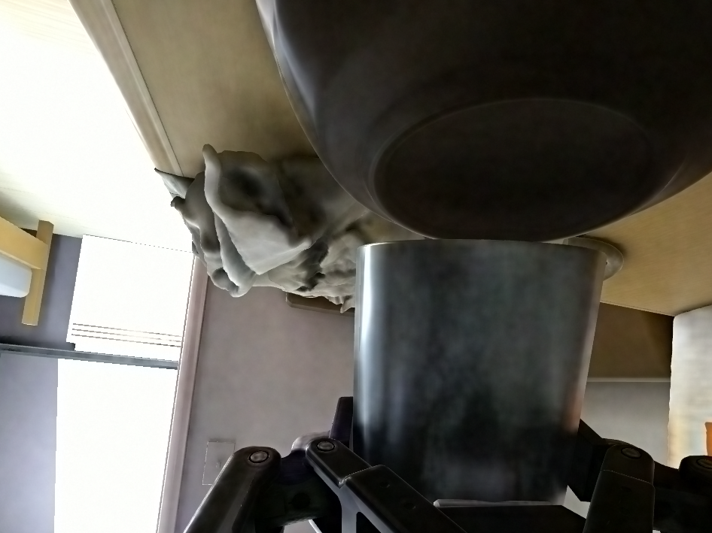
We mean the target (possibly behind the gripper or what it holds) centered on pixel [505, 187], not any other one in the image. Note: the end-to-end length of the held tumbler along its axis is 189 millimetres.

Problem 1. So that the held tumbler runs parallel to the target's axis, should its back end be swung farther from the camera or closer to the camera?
closer
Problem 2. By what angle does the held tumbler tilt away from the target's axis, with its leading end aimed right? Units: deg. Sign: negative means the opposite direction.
+1.2
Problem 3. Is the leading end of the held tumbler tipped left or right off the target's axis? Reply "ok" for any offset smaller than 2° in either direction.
ok
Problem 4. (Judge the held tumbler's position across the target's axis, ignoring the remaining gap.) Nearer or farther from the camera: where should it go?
farther
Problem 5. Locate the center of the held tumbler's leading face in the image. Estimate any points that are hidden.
[473, 254]
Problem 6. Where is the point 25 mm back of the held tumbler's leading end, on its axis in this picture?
[466, 326]
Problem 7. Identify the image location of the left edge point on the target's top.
[386, 192]
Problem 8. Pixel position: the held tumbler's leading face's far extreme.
[476, 262]
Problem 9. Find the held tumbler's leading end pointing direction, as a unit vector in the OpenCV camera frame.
[0.05, -0.98, -0.19]
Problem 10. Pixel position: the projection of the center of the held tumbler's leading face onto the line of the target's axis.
[499, 266]
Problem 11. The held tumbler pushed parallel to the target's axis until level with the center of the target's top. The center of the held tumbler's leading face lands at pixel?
[479, 169]
